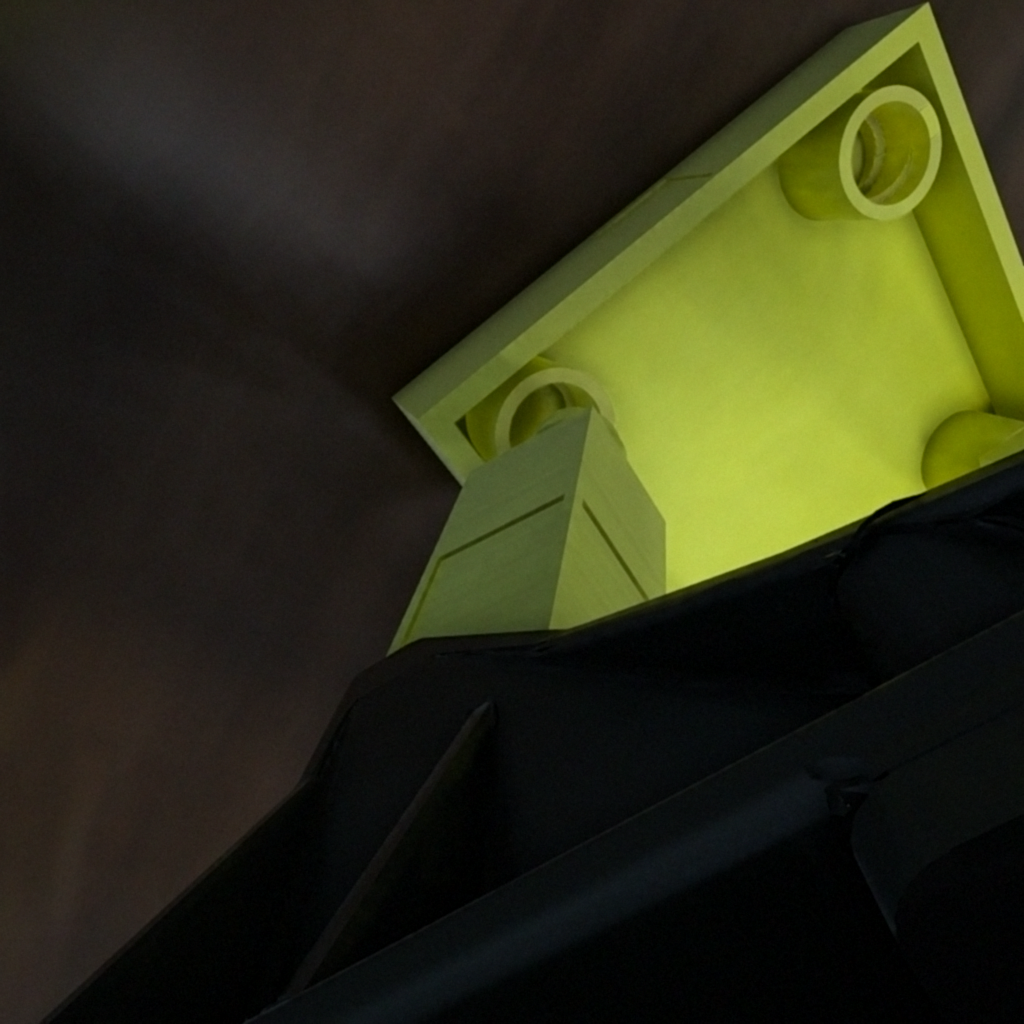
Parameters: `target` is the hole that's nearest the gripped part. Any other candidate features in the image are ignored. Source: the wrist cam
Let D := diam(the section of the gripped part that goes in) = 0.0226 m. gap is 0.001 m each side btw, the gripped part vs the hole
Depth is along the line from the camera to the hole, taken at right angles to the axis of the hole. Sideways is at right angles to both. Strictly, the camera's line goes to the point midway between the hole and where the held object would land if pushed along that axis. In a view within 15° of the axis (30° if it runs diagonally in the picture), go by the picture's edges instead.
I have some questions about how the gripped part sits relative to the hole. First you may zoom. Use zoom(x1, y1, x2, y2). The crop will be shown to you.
zoom(350, 300, 870, 820)
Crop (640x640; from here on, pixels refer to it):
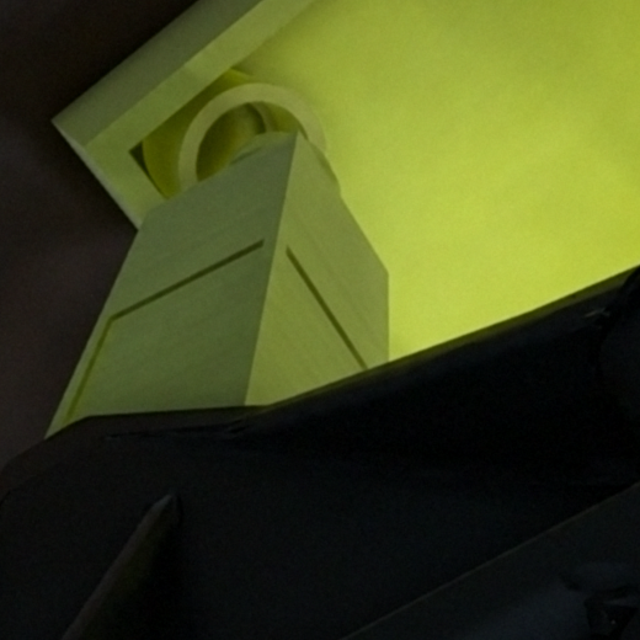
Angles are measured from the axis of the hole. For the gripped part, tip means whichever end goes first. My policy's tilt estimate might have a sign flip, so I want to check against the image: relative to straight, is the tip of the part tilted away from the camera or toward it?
The tip is tilted away from the camera.
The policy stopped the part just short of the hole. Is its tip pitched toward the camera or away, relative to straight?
Its tip is pitched away from the camera.
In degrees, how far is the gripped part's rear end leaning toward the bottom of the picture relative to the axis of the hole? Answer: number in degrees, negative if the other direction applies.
23
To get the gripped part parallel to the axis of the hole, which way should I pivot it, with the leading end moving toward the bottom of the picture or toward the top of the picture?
Down
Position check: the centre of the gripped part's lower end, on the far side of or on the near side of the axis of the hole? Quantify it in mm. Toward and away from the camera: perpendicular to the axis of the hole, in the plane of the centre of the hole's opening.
0.5 mm to the far side
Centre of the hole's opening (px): (254, 163)
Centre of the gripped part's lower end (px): (279, 180)
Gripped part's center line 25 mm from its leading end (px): (266, 240)
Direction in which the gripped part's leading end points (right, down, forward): [0.15, -0.47, 0.87]
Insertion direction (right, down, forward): [-0.33, -0.29, 0.90]
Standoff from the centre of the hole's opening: 12.5 mm
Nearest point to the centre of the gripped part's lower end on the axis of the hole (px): (279, 176)
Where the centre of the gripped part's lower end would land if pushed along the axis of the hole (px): (254, 166)
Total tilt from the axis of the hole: 30°
